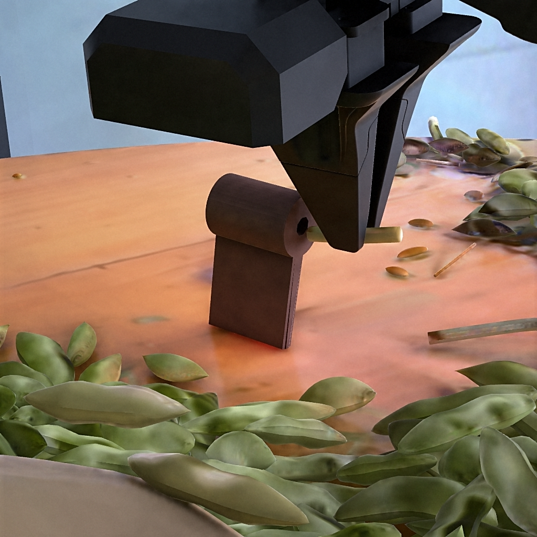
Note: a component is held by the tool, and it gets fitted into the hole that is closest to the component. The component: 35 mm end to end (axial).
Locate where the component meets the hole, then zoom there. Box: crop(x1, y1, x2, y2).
crop(280, 180, 400, 300)
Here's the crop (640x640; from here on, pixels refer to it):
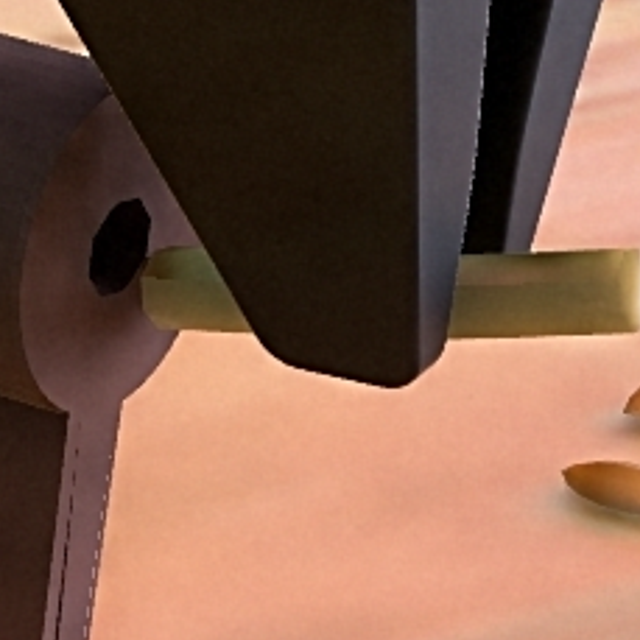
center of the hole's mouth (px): [119, 247]
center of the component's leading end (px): [162, 287]
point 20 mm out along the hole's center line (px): [386, 323]
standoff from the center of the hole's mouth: 1.7 mm
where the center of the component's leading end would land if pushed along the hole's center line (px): [140, 281]
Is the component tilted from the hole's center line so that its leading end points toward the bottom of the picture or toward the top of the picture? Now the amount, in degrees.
13° down
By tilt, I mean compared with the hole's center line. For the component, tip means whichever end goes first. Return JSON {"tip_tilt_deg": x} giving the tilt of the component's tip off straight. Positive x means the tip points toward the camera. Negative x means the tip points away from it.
{"tip_tilt_deg": -4}
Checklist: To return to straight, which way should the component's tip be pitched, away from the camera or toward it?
The tip should be pitched 4° toward the camera.
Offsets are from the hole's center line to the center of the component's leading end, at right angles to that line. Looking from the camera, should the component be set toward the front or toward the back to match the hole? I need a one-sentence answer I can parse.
It should be set toward the front.
